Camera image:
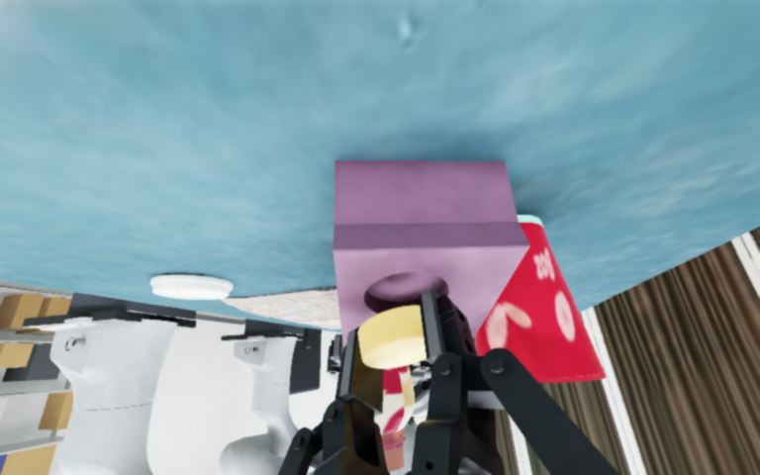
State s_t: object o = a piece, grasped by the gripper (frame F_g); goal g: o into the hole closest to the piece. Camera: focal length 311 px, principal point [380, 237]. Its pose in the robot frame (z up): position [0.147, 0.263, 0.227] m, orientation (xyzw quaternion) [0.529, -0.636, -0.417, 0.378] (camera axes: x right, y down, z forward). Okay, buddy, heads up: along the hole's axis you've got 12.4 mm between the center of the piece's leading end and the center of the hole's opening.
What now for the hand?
Swing the piece's tail end 8° to the left and 4° nearer to the camera, pivoting on its leading end. Shift the piece 0.0069 m to the right and 0.0024 m nearer to the camera. Then guide it straight in.
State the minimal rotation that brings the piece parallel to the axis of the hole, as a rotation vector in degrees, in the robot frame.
[-7, 4, 3]
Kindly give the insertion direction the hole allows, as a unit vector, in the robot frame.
[-0.34, 0.08, -0.94]
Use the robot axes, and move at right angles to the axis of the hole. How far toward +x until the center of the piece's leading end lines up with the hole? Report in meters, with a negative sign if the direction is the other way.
0.0017
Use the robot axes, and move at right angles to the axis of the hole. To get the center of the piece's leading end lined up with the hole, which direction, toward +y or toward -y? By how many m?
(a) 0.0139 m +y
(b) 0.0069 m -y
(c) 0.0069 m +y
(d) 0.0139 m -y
b
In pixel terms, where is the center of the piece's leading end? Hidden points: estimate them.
[396, 322]
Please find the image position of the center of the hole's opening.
[406, 296]
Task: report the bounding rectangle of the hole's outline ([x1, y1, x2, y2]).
[363, 272, 448, 316]
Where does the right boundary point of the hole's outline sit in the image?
[449, 291]
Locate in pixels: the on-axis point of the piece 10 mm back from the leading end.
[400, 341]
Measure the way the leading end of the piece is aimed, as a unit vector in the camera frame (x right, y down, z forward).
[-0.20, -0.76, 0.62]
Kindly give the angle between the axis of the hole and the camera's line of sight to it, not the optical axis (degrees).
59
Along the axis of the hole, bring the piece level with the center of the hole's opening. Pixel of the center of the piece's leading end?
[393, 300]
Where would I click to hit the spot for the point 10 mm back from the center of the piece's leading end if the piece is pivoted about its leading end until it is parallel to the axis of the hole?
[398, 341]
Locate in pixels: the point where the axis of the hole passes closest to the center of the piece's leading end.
[409, 318]
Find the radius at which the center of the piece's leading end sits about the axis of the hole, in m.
0.0073
